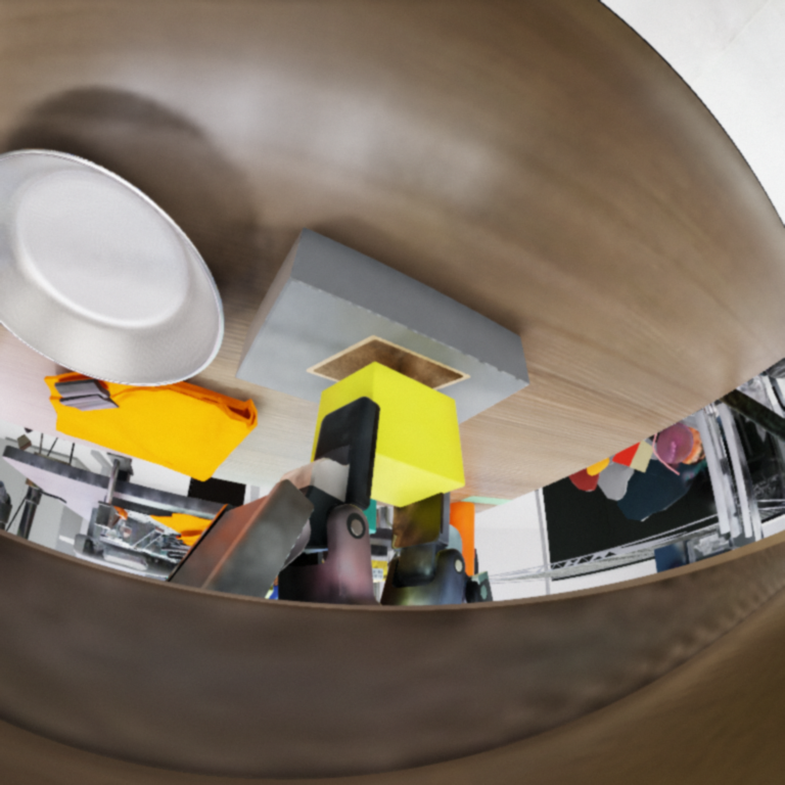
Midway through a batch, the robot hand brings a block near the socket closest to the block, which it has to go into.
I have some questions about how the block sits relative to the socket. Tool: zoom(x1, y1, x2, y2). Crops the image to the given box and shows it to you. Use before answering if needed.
zoom(240, 290, 520, 570)
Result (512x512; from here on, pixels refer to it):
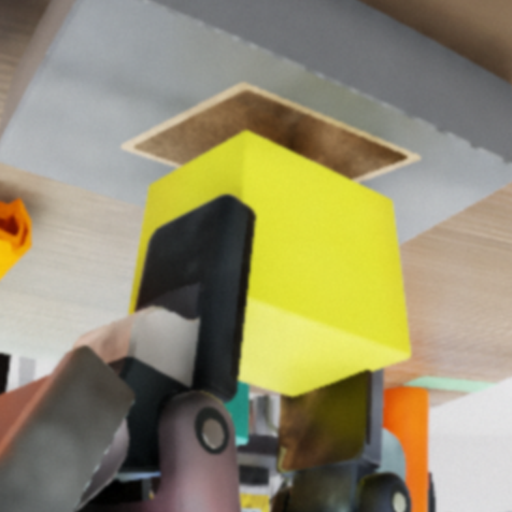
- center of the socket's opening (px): (271, 152)
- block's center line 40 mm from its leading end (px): (269, 352)
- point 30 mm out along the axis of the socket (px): (268, 275)
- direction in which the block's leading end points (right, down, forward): [0.01, -0.73, 0.68]
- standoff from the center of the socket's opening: 9.0 mm
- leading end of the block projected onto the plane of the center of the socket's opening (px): (272, 158)
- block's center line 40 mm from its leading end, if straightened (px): (268, 369)

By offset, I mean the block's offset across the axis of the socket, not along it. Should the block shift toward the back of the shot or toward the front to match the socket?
Toward the front

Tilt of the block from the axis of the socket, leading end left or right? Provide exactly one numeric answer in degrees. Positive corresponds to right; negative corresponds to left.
0

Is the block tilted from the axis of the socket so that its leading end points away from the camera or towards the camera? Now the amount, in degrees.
away, 12 degrees

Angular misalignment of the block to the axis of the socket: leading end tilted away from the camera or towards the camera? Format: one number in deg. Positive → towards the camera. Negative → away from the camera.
-12
